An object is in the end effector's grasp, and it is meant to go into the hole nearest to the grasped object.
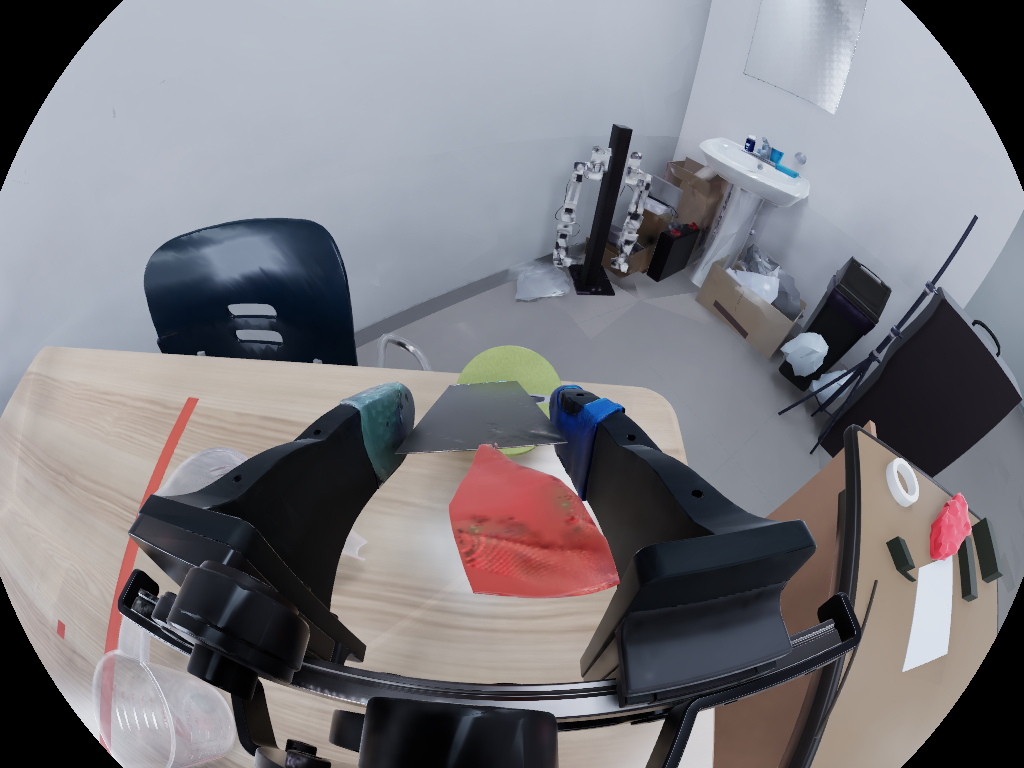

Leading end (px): [483, 383]
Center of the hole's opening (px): [509, 401]
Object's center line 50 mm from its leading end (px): [484, 393]
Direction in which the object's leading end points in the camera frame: [-0.09, -0.10, 0.99]
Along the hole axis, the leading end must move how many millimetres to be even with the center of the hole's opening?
Hard to tell when looking along the axis: about 4 to 31 mm. A side view would help.
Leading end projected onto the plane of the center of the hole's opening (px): [483, 381]
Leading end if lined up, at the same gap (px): [510, 404]
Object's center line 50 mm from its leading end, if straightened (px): [482, 391]
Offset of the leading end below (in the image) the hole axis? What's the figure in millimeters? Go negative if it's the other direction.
-13.9
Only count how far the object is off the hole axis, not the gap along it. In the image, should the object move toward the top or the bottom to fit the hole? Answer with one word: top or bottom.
bottom
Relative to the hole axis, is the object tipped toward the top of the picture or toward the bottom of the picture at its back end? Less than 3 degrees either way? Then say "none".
none
